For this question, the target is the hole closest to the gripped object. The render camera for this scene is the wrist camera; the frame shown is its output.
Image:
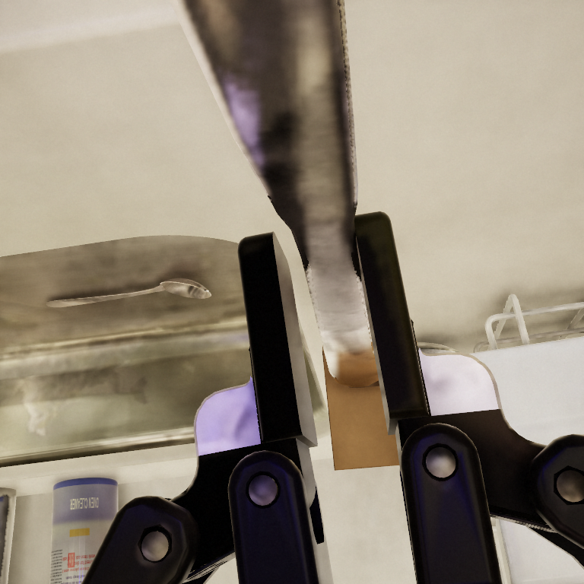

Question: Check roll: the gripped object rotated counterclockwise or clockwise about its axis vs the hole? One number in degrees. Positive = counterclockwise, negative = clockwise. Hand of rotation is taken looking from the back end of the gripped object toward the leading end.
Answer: 0
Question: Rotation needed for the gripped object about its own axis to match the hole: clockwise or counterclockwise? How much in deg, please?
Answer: 0°
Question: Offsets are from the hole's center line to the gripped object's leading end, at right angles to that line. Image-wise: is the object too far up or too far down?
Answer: Too far down
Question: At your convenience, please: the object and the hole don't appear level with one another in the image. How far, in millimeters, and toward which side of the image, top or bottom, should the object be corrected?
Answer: Toward the top, 0.7 mm
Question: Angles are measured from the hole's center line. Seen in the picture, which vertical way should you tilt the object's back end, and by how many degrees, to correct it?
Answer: Down, 29°
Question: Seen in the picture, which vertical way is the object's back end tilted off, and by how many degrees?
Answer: Up, 29°
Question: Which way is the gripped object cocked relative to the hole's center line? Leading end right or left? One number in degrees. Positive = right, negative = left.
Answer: 6
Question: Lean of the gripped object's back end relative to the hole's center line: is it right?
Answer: No
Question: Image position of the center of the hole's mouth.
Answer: (371, 377)
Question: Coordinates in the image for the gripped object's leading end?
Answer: (359, 382)
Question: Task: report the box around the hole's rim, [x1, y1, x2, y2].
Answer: [345, 366, 398, 387]
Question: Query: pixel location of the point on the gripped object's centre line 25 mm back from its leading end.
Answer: (354, 360)
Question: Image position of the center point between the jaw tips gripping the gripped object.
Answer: (325, 244)
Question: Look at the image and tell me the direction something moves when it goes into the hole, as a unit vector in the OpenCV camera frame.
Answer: [0.05, -0.12, 0.99]
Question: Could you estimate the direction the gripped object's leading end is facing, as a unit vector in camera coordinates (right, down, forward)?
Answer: [0.15, 0.37, 0.92]
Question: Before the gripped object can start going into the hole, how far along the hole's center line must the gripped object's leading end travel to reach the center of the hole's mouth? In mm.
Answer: Unclear when looking along the axis: roughly 0 to 9 mm. A side view would settle it.
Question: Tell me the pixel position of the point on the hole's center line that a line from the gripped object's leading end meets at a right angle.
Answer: (372, 380)
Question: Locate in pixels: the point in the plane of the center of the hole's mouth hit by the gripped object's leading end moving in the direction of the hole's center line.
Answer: (359, 379)
